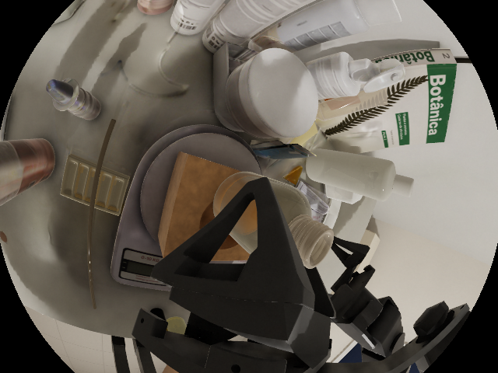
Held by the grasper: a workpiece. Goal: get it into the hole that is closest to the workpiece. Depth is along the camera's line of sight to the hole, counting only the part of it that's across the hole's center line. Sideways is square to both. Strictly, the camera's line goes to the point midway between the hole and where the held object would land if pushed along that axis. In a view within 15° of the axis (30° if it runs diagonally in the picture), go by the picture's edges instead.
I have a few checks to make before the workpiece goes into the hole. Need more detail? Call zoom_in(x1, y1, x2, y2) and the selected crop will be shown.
zoom_in(170, 70, 370, 270)
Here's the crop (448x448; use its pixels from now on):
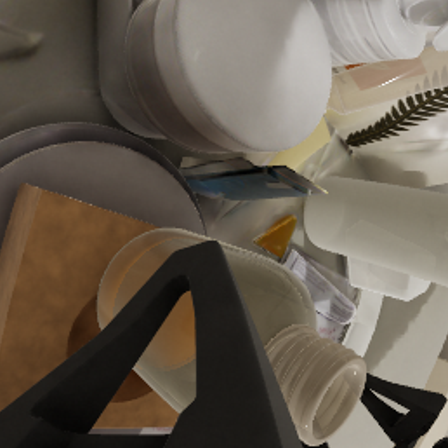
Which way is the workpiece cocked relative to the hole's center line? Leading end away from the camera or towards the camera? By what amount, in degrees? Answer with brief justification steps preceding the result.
If it were straight, the workpiece would be seen about 36° from end-on
It's seen about 37° from end-on
Its tail end leans 37 - 36 = 1° away from the camera, so its leading end points towards the camera
Answer: Towards, 1 degree
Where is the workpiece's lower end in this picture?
(157, 294)
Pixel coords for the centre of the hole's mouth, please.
(132, 343)
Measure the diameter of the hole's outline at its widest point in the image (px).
136 px
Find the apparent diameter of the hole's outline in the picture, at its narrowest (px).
110 px
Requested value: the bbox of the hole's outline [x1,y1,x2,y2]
[66, 277, 189, 402]
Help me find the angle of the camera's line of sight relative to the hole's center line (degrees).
37 degrees
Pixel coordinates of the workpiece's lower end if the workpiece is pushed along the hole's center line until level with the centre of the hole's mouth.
(154, 292)
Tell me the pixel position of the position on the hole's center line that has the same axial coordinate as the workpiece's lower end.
(135, 346)
